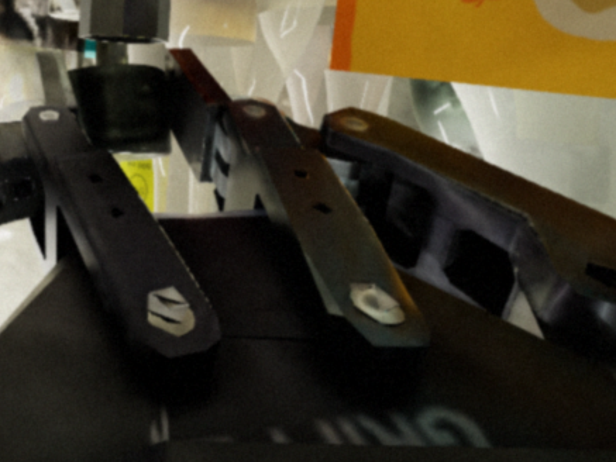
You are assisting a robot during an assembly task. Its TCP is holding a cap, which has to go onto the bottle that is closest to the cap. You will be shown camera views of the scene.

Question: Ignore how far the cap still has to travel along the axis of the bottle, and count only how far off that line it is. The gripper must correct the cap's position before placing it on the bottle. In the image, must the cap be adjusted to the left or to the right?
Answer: To the right
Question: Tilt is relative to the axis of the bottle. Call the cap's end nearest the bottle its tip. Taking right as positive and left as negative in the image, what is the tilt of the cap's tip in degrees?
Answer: -8.4°
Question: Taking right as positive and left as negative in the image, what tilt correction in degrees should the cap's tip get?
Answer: 8.4°
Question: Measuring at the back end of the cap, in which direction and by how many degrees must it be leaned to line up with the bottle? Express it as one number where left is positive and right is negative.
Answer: +8.4°
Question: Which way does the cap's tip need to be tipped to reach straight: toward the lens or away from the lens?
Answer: Toward the lens, by 10.0°.
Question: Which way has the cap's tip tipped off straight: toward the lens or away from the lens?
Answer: Away from the lens, by 10.0°.
